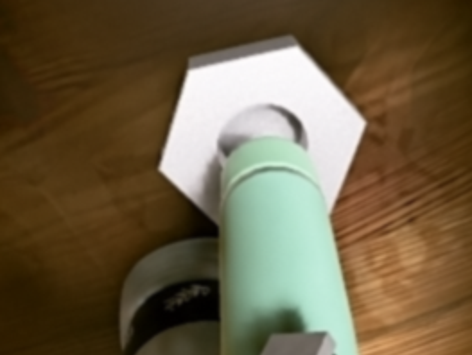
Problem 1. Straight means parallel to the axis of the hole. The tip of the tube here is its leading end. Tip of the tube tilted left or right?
Right
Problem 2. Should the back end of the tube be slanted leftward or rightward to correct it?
It should be slanted rightward.
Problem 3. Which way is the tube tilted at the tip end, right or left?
Right
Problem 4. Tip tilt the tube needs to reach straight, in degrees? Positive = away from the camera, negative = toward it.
+2.9°
